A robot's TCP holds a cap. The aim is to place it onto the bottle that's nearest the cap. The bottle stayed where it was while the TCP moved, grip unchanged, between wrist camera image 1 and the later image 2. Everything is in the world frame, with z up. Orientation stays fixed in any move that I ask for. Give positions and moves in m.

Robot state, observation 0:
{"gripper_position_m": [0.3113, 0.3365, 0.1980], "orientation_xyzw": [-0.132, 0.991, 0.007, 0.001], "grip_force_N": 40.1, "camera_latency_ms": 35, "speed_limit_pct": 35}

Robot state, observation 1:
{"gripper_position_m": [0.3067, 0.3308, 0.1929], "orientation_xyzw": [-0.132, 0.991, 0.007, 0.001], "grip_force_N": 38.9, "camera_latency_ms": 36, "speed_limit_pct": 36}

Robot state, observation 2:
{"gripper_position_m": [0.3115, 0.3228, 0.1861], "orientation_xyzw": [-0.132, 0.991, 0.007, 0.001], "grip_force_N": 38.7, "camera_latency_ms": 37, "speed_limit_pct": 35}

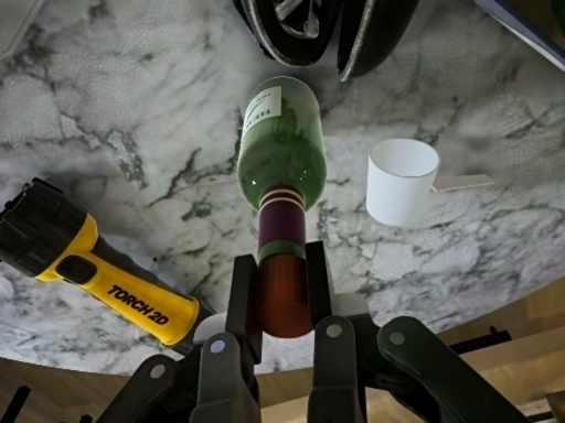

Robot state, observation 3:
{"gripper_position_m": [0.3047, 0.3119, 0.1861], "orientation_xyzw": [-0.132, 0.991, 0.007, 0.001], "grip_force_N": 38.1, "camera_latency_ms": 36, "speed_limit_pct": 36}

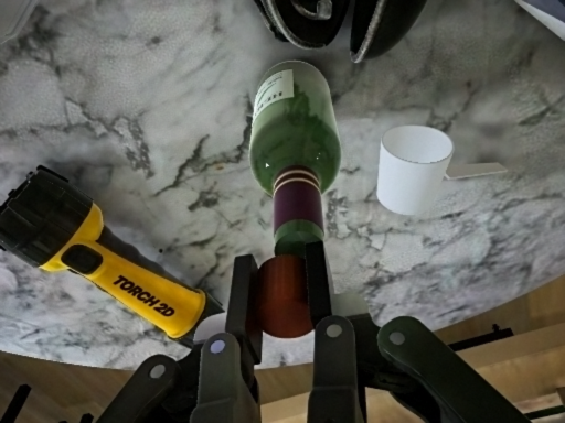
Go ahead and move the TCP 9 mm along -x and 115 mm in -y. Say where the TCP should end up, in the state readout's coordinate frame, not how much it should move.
[0.2957, 0.1969, 0.1861]

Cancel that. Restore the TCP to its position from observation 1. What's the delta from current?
[0.0020, 0.0189, 0.0068]
